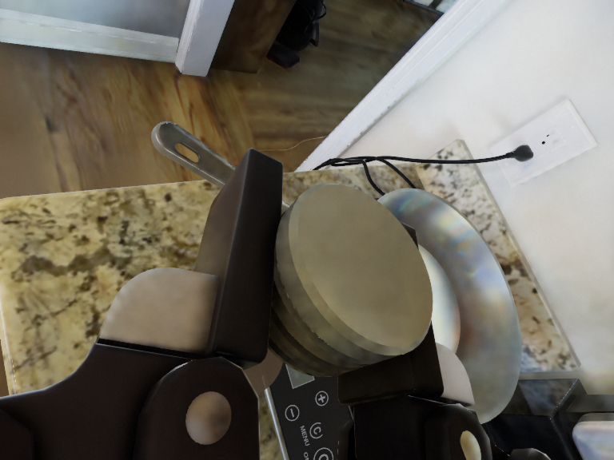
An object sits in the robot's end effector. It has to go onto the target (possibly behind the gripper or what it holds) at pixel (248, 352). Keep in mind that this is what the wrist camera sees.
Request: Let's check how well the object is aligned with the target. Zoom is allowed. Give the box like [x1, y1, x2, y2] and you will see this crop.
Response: [150, 170, 440, 460]
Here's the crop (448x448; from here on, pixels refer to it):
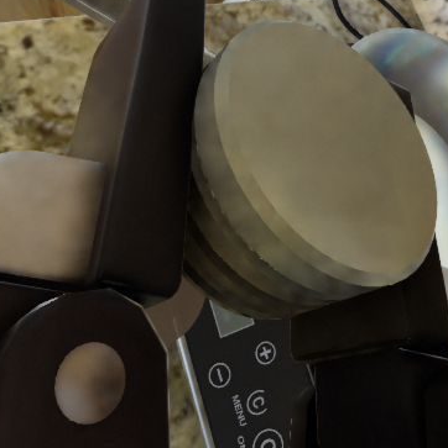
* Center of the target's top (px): (152, 281)
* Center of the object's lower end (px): (252, 191)
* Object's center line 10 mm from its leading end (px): (301, 159)
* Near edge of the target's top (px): (92, 301)
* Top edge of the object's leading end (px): (211, 87)
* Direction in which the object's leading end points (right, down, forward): [-0.56, 0.49, 0.67]
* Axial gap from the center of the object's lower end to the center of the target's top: 50.3 mm
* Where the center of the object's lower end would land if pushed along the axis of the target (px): (123, 244)

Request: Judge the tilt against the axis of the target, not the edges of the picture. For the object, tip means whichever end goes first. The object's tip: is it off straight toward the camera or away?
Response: Toward, by 7°.

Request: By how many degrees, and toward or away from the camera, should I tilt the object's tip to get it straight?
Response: 7 degrees, away from the camera.

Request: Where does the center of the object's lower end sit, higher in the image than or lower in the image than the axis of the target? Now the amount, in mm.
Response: 8.7 mm higher

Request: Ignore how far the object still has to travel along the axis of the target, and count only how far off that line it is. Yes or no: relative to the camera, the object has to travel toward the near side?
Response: No

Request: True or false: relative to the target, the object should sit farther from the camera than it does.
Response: True

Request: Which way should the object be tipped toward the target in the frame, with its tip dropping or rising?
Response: rising

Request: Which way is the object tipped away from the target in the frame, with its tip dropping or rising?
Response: dropping
